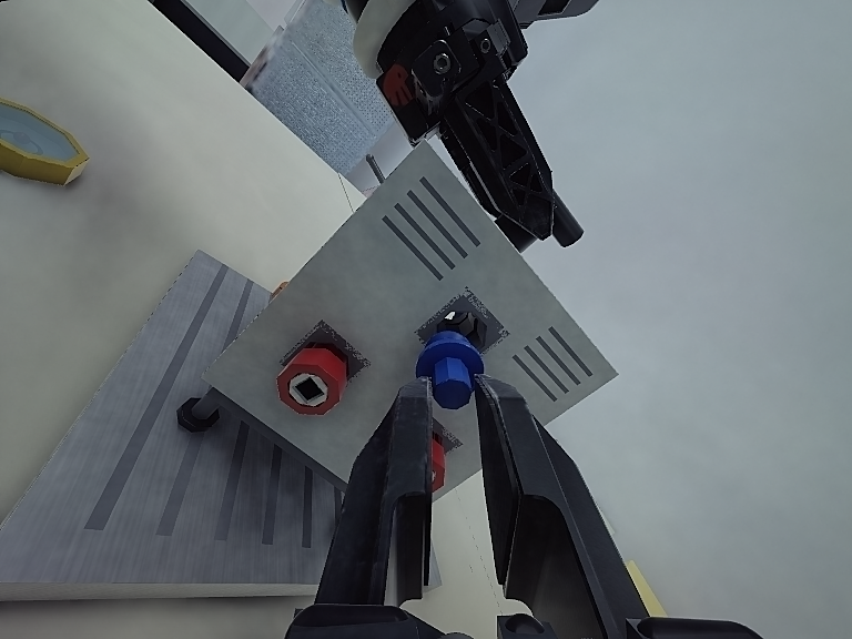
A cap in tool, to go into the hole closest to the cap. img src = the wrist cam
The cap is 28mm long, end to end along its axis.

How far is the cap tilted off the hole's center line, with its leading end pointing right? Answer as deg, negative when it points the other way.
+1
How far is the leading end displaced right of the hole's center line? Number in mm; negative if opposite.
-6.1
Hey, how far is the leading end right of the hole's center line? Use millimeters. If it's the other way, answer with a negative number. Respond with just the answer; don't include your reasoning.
-6.1
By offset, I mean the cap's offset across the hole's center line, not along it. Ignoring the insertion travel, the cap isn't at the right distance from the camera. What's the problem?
It's too far from the camera.
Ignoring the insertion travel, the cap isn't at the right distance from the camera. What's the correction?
Bring it closer to the camera.
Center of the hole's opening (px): (459, 334)
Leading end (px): (447, 350)
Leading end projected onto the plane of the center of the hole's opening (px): (445, 341)
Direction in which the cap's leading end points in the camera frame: [0.00, -0.38, 0.92]
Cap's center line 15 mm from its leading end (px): (449, 371)
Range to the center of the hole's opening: 12.7 cm
